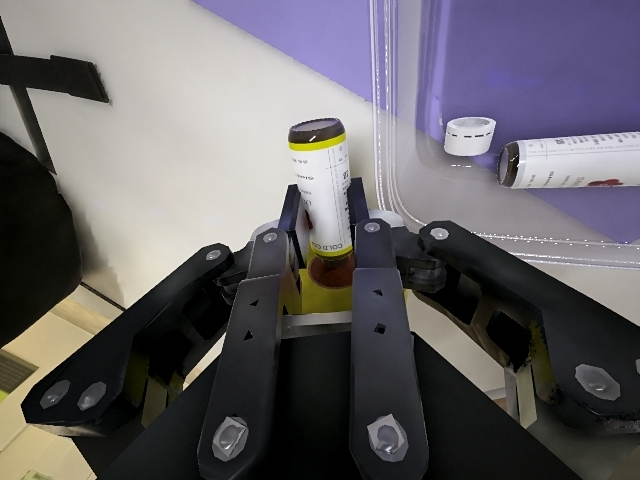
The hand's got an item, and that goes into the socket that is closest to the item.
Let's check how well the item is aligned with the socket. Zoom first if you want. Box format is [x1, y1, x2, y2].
[200, 80, 450, 330]
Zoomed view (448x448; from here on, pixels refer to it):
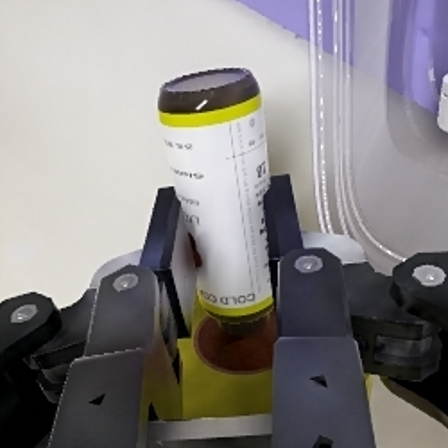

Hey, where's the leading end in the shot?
(243, 318)

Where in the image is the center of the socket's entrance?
(245, 334)

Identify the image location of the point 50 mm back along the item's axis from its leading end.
(219, 164)

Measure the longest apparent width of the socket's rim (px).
97 px

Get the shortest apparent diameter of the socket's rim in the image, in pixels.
67 px

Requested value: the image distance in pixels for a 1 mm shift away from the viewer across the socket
2.2

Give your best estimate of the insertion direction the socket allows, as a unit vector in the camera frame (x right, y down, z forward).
[0.14, 0.79, 0.60]

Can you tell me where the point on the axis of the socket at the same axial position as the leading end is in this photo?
(244, 327)

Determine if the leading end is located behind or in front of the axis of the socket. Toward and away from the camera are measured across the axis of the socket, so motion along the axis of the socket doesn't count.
Behind

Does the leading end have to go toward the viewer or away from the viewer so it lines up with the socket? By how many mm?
Toward, 4 mm

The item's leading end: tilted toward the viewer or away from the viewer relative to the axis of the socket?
Toward
